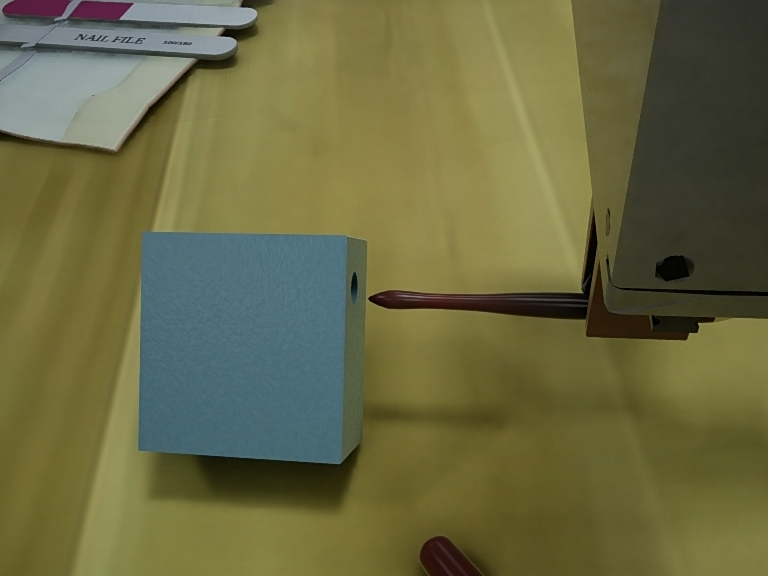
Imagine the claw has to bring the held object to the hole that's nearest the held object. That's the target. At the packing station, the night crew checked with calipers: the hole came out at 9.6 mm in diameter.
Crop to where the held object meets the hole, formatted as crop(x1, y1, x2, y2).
crop(310, 230, 460, 380)
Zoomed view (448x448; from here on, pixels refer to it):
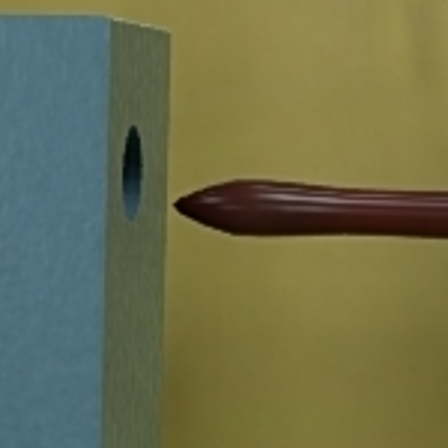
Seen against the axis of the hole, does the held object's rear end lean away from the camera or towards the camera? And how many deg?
away, 2°
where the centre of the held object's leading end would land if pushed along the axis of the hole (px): [129, 203]
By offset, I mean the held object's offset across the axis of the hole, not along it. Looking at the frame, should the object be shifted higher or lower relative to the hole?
Higher
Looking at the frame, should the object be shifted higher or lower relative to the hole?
Higher
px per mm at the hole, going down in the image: 10.0
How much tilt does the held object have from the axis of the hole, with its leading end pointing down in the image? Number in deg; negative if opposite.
0
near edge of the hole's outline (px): [122, 172]
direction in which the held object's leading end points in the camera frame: [-0.99, -0.03, 0.13]
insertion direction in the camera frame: [-0.99, -0.03, 0.17]
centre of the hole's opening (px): [132, 173]
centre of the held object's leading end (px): [171, 205]
